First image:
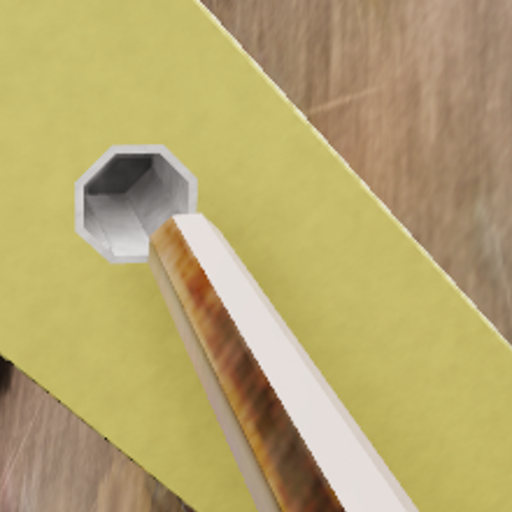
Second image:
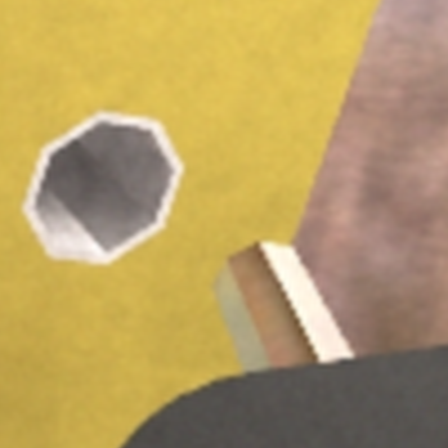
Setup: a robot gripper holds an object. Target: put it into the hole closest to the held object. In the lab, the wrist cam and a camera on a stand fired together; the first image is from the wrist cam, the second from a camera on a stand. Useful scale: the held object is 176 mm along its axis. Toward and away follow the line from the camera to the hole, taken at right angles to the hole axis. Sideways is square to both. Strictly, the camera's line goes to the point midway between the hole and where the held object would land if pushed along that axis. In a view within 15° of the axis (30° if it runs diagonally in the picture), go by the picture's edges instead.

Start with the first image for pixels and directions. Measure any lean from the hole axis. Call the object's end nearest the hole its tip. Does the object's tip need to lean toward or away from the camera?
It needs to lean away from the camera.
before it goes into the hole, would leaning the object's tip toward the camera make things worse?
yes
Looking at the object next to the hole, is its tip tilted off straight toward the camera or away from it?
Its tip is tilted off toward the camera.
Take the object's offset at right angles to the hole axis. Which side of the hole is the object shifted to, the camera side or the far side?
The camera side, 3 mm.
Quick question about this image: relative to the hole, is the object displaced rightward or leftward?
It's displaced rightward.
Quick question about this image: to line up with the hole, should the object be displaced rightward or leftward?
It should be displaced leftward.
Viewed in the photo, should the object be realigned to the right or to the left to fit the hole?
Left
